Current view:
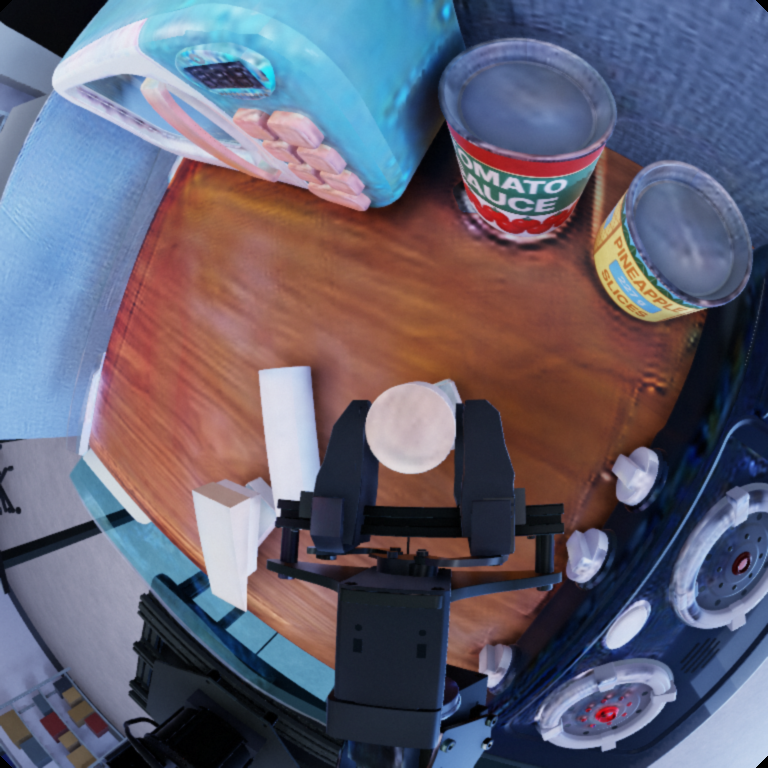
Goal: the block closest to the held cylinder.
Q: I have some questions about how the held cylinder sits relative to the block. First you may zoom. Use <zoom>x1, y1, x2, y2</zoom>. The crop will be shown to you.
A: <zoom>290, 330, 500, 540</zoom>
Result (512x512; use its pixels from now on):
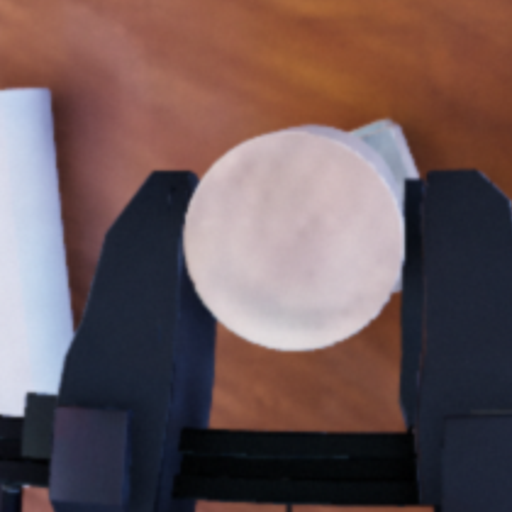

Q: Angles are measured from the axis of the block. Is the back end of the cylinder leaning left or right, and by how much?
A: Right, 6°

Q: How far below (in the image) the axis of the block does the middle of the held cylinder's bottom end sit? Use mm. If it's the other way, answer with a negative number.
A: -4.9

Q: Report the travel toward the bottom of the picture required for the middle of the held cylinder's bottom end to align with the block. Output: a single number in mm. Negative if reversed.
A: 4.9

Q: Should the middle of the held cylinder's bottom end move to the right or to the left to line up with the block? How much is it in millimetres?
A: 1.9 mm right

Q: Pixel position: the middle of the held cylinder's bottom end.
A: (312, 215)

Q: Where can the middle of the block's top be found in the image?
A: (341, 228)

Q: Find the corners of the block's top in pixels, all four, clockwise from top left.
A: (236, 183), (390, 123), (448, 274), (292, 328)

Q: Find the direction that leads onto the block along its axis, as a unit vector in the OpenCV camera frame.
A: [0.28, -0.04, 0.96]

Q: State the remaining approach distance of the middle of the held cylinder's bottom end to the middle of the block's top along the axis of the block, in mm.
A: Hard to tell from nearly end-on: about 9 to 27 mm. A side view would settle it.

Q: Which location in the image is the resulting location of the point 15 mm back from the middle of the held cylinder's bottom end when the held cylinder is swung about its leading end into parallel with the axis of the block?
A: (293, 229)

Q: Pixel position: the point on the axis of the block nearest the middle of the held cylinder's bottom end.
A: (323, 245)

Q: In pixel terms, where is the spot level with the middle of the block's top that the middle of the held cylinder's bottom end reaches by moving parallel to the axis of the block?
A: (331, 202)
